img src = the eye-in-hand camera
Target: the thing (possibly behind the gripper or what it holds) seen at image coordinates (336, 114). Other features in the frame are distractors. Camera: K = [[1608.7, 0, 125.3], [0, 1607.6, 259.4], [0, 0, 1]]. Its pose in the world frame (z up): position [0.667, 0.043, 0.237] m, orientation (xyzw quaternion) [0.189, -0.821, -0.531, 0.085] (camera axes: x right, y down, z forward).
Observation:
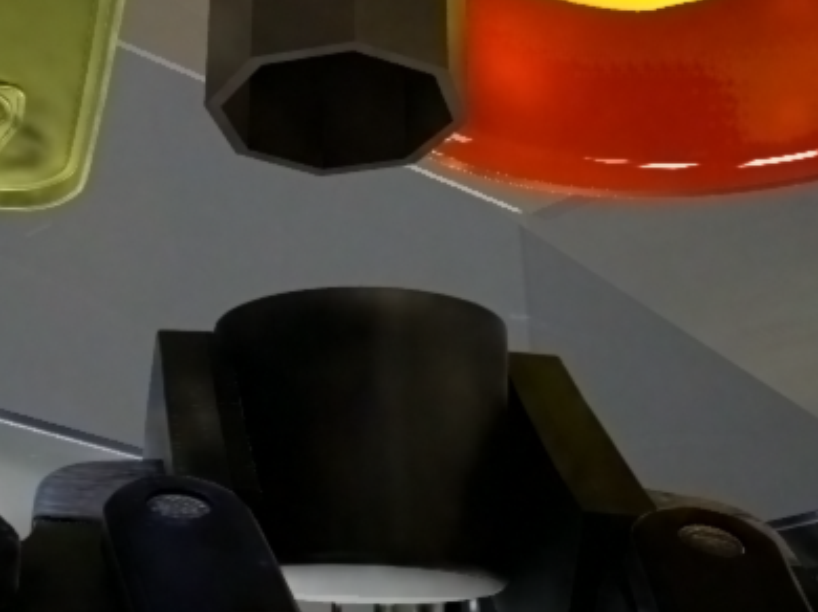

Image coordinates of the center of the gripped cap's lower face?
(358, 329)
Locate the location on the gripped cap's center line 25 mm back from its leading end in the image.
(356, 571)
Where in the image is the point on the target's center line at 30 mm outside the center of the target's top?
(334, 409)
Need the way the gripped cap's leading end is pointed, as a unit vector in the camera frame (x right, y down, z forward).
[0.05, -0.95, 0.32]
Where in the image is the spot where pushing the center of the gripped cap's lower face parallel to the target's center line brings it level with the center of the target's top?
(358, 215)
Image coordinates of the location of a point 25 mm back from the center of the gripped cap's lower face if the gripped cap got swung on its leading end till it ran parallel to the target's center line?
(358, 565)
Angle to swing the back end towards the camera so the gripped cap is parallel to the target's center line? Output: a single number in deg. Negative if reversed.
6
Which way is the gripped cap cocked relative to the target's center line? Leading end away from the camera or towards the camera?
Towards
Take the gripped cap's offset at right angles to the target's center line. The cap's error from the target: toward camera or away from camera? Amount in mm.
Away from camera, 21.4 mm.
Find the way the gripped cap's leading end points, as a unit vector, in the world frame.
[0.05, -0.09, -0.99]
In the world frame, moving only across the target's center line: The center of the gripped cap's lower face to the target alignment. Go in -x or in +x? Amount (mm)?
+x, 12.9 mm
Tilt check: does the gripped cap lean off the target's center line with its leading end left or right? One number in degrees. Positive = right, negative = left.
0
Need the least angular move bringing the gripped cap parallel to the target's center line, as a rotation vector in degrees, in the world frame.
[5, 3, 0]
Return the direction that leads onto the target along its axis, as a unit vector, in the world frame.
[0.00, 0.00, -1.00]
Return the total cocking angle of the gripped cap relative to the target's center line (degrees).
6 deg
